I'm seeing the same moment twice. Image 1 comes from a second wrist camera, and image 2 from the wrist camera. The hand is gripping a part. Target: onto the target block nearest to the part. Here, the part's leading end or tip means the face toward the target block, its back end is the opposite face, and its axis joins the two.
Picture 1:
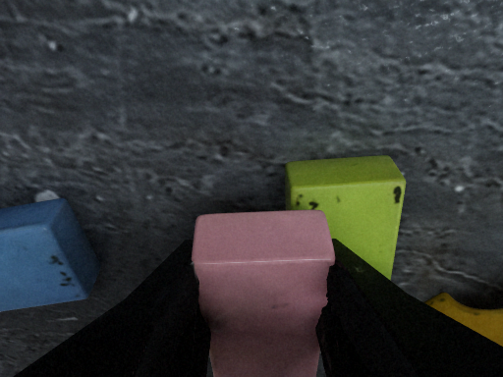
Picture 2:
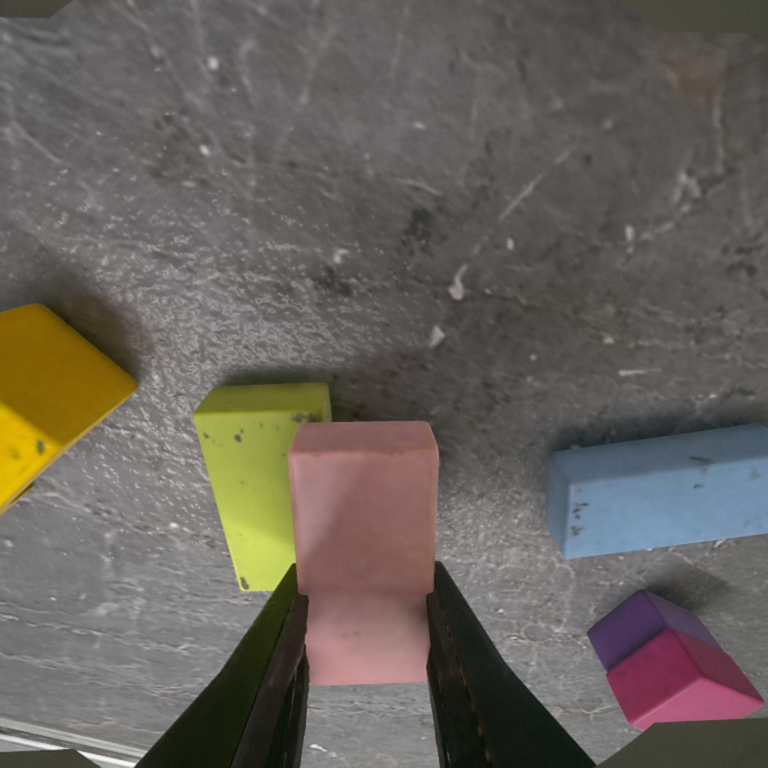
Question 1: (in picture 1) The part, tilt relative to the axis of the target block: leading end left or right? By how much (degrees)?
Right, 1 degree

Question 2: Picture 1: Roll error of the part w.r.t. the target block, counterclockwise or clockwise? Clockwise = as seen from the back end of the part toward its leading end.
Clockwise

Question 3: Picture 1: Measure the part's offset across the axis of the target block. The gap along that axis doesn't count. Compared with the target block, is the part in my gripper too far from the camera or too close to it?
It's too close to the camera.

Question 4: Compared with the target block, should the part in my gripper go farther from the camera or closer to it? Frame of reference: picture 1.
It should go farther from the camera.

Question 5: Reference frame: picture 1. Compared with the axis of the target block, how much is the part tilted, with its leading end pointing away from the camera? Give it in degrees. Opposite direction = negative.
-9

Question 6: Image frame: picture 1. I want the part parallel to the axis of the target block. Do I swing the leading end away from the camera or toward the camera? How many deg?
Away, 9 degrees

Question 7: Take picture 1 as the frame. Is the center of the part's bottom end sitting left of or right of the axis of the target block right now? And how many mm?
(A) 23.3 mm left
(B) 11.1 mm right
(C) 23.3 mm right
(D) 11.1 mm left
A

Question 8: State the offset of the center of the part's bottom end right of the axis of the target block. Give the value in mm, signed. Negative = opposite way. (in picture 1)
-23.3
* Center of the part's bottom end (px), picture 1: (262, 289)
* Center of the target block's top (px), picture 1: (342, 272)
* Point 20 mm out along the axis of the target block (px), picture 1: (360, 329)
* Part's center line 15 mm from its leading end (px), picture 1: (265, 339)
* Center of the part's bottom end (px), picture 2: (366, 533)
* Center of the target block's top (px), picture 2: (274, 513)
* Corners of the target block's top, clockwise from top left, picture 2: (187, 413), (321, 408), (341, 589), (238, 595)
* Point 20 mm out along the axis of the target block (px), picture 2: (254, 581)
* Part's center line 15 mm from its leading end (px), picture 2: (365, 580)
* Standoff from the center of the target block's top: 6.4 mm
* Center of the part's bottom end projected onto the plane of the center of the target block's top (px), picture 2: (366, 514)
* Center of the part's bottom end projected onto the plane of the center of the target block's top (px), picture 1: (261, 273)
